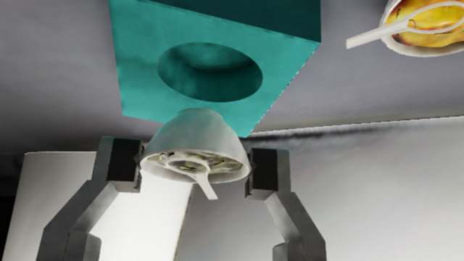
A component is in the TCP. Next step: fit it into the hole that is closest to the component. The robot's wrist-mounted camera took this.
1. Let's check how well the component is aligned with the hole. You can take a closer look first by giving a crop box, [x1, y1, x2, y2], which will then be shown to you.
[90, 10, 290, 210]
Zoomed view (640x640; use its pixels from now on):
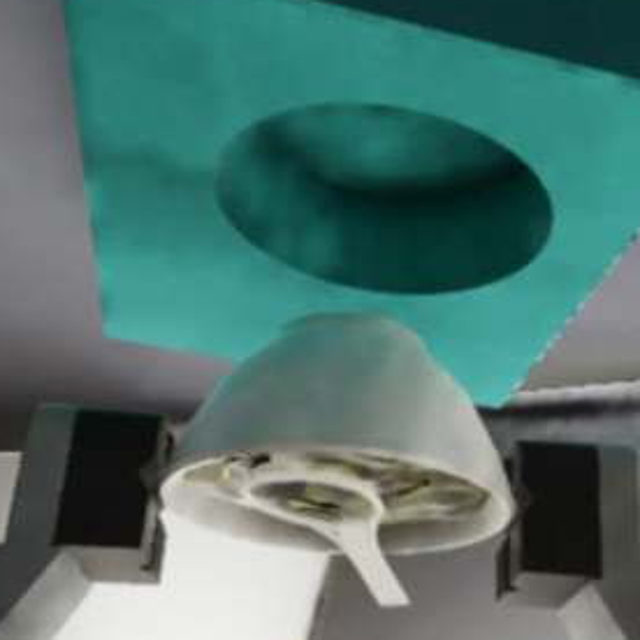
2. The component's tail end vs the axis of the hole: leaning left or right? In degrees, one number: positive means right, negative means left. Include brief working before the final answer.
Leading end at [350, 346]
20 mm back along its center line: [338, 496]
If it were straight, that would be at [328, 495]
The difference has a component of 10.0 px right
At about 8.31 px/mm, that's 10.0 / 8.31 = 1.2 mm
Its tail end leans asin(1.2 / 20) = 3° that way, so its leading end points left
Final answer: 3
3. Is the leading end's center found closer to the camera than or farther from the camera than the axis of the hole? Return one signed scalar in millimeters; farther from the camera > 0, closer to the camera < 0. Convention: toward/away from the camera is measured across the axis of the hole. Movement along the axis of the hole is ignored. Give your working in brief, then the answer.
Leading end at [350, 346], hole at [383, 212]
Gap along the axis ≈ 14.2 mm
Pushed straight in, it lands at [364, 251]
Its miss has a component of 41.8 px farther from the camera
Scale that way ≈ 4.04 px/mm
Offset = 41.8 / 4.04 = 10.3 mm
Final answer: 10.3
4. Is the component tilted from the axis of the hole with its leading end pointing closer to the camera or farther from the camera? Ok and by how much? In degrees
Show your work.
Leading end at [350, 346]
20 mm back along its center line: [338, 496]
If it were straight, that would be at [328, 495]
The difference has a component of 0.0 px closer to the camera
At about 2.45 px/mm, that's 0.0 / 2.45 = 0.0 mm
Its tail end leans asin(0.0 / 20) = 0° that way
Final answer: 0 degrees
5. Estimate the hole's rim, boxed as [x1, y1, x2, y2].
[213, 103, 552, 294]
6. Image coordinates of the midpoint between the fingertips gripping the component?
[343, 431]
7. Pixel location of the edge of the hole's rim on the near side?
[400, 106]
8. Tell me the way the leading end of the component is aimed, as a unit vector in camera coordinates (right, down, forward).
[0.03, -0.92, 0.40]
